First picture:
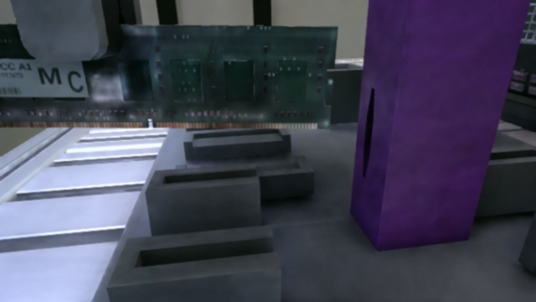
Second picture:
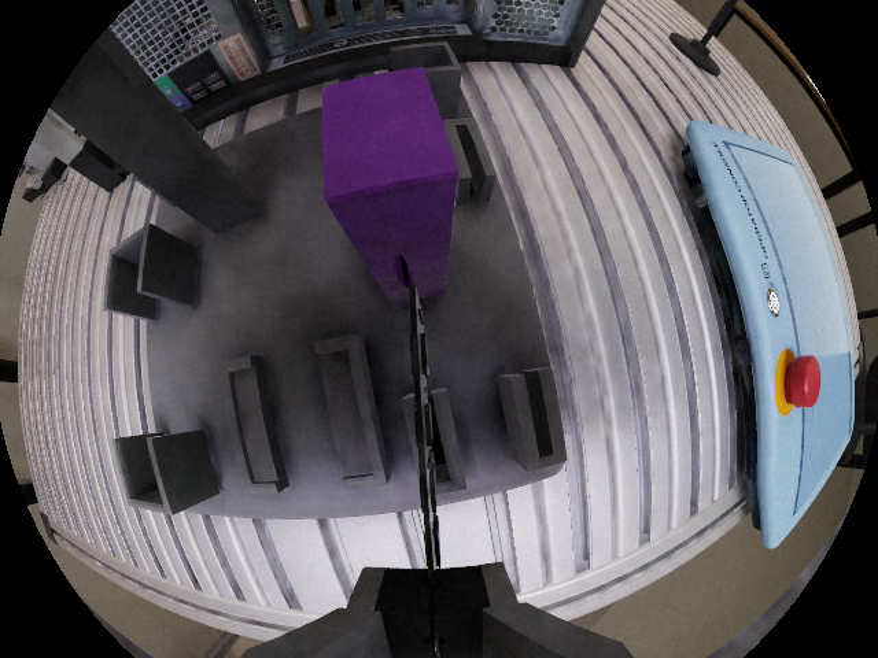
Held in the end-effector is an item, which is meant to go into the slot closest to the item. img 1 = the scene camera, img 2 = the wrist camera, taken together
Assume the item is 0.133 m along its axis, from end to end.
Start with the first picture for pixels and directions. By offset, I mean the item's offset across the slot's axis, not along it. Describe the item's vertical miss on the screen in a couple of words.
Too far up

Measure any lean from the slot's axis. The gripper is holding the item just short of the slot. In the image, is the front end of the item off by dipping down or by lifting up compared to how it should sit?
down

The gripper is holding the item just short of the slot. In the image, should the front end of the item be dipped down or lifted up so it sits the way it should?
up

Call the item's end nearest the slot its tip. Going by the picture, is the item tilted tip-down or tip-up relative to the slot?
tip-down

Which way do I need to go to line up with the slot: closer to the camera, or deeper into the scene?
Deeper into the scene.

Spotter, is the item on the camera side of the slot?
Yes

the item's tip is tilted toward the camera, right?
yes
